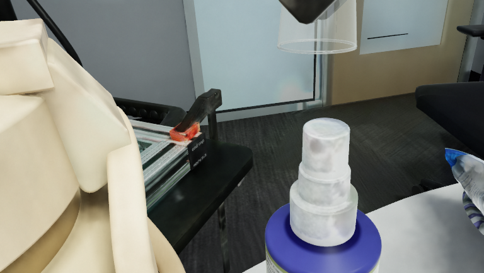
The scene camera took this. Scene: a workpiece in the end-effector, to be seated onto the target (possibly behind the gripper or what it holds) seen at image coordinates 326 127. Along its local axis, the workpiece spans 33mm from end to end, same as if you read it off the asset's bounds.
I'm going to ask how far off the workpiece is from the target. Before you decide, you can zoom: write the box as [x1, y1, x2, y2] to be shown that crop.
[210, 0, 410, 200]
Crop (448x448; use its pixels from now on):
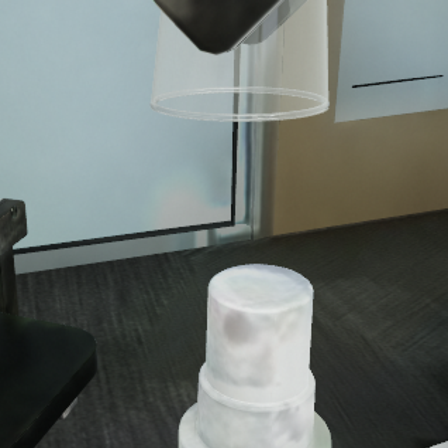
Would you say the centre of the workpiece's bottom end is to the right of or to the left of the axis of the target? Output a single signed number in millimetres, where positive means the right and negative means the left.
-4.7
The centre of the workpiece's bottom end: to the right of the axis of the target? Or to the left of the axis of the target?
left
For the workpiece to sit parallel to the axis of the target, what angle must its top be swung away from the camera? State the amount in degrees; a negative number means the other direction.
-6
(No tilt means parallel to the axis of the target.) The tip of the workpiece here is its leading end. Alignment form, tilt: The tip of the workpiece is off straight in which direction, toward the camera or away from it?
The tip is off straight by 6° toward the camera.
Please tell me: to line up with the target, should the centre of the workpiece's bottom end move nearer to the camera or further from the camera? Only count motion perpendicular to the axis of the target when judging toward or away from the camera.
nearer
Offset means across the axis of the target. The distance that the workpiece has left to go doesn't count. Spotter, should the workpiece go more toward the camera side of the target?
Yes
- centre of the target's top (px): (260, 285)
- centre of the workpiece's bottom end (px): (237, 105)
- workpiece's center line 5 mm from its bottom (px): (239, 72)
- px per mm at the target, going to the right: 6.1
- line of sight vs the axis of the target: 63 degrees
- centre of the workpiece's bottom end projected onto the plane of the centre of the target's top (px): (232, 276)
